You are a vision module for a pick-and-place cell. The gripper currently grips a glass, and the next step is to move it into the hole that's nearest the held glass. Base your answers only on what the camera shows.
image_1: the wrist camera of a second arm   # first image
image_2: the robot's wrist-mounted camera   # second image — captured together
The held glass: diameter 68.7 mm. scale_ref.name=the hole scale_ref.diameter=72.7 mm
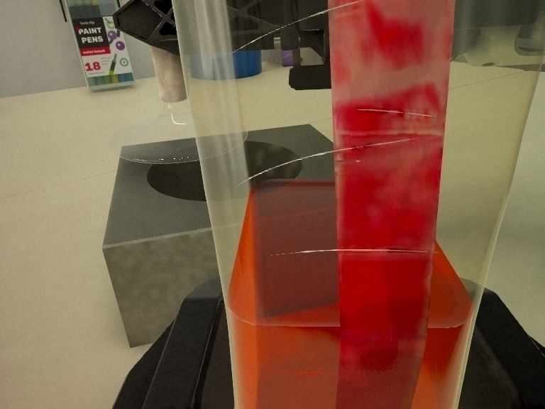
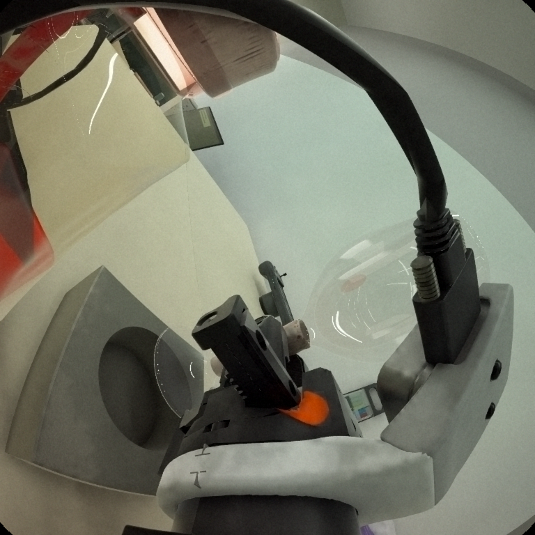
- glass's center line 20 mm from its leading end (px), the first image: [175, 97]
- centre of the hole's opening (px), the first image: [225, 165]
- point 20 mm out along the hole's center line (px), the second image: [178, 379]
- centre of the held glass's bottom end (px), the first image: [180, 137]
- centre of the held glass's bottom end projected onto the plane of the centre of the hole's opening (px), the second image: [182, 378]
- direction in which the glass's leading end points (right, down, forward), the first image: [0.02, 0.87, 0.49]
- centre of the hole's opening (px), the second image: [151, 387]
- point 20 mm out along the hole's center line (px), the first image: [221, 124]
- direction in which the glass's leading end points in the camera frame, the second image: [-0.88, 0.43, 0.19]
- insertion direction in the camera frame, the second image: [-0.90, 0.42, 0.16]
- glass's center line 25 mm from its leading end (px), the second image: [224, 364]
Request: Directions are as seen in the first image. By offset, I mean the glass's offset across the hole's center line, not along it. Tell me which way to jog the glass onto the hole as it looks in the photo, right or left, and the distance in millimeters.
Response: Right, 20.0 millimeters
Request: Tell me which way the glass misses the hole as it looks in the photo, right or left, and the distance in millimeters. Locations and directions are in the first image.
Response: Left, 20.0 millimeters
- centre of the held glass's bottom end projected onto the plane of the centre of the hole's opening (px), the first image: [182, 153]
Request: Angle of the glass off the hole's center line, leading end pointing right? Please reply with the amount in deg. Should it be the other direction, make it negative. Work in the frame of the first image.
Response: -1
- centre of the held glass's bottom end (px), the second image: [192, 375]
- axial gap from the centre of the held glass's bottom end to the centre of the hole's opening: 8.6 mm
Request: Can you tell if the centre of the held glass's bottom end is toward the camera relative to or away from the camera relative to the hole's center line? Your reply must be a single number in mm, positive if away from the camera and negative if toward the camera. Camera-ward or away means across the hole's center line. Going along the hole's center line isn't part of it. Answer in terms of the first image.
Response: 24.4
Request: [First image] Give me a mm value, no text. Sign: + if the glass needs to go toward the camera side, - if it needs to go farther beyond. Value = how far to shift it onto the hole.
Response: 24.4
